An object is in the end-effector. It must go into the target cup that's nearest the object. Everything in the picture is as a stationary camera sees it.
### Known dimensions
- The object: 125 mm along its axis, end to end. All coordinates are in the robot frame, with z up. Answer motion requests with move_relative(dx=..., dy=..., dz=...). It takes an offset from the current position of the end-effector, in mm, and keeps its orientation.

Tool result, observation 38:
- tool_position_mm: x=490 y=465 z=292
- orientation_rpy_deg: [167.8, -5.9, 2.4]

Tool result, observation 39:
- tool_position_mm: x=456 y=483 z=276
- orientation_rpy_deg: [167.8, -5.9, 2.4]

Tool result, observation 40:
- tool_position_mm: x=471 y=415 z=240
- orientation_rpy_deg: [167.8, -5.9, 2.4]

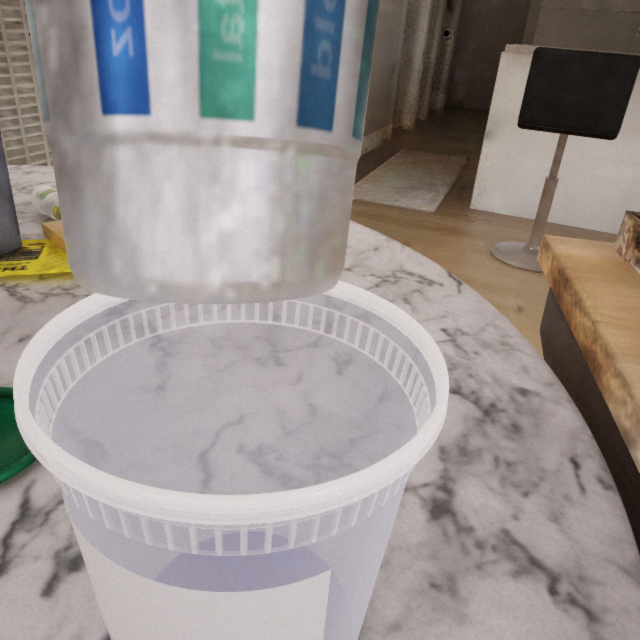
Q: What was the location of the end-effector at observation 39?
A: x=456 y=483 z=276
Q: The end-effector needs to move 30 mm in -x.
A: move_relative(dx=-30, dy=0, dz=0)
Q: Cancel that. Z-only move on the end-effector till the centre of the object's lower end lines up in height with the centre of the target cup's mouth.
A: move_relative(dx=0, dy=0, dz=-20)
